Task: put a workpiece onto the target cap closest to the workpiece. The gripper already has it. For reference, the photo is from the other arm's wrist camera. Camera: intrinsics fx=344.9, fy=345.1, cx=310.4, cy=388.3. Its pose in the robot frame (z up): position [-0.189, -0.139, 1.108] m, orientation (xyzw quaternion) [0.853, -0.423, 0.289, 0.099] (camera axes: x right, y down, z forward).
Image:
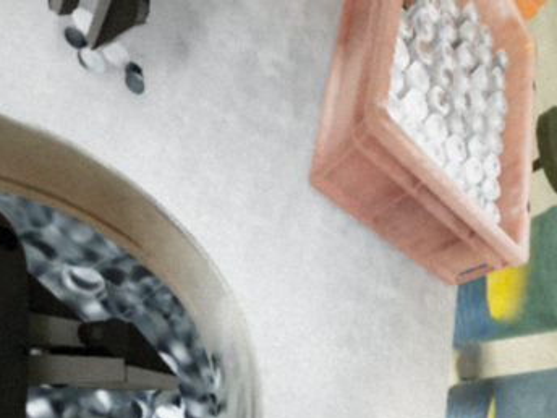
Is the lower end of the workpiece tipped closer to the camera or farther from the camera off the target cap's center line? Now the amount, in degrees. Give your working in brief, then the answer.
Lower end at [87, 24]
10 mm back along its center line: [88, 11]
If it were straight, that would be at [87, 11]
The difference has a component of 0.8 px farther from the camera
At about 1.2 px/mm, that's 0.8 / 1.2 = 0.7 mm
Its tail end leans asin(0.7 / 10) = 4° that way, so its lower end points closer to the camera
=> 4 degrees closer

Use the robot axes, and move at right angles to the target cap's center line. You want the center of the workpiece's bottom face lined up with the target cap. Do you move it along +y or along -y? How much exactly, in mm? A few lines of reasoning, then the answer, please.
Move right ≈ 4.2 mm, along [0.59, -0.81, 0.00]
Move farther from the camera ≈ -5.9 mm, along [0.81, 0.59, 0.00]
y: 4.2 × -0.81 + -5.9 × 0.59 = -6.9 mm
=> 6.9 mm -y

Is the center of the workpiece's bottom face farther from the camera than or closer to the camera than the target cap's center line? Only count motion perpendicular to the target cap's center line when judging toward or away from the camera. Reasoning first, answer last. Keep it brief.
Lower end at [87, 24], target cap at [91, 59]
Gap along the axis ≈ 22.8 mm
Pushed straight on, it lands at [85, 49]
Its miss has a component of 6.5 px farther from the camera
Scale that way ≈ 1.1 px/mm
Offset = 6.5 / 1.1 = 5.9 mm
=> Farther

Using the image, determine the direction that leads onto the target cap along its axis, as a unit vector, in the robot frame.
[0.00, 0.00, -1.00]

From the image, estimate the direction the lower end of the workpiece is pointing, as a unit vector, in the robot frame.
[-0.08, 0.01, -1.00]

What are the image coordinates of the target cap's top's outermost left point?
[77, 52]

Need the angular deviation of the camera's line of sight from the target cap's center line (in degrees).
43

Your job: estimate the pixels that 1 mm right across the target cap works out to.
1.6

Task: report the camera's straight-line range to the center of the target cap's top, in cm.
43.8 cm

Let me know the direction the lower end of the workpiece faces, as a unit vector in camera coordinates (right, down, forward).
[-0.62, 0.14, 0.77]

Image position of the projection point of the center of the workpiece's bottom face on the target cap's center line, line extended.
[93, 34]
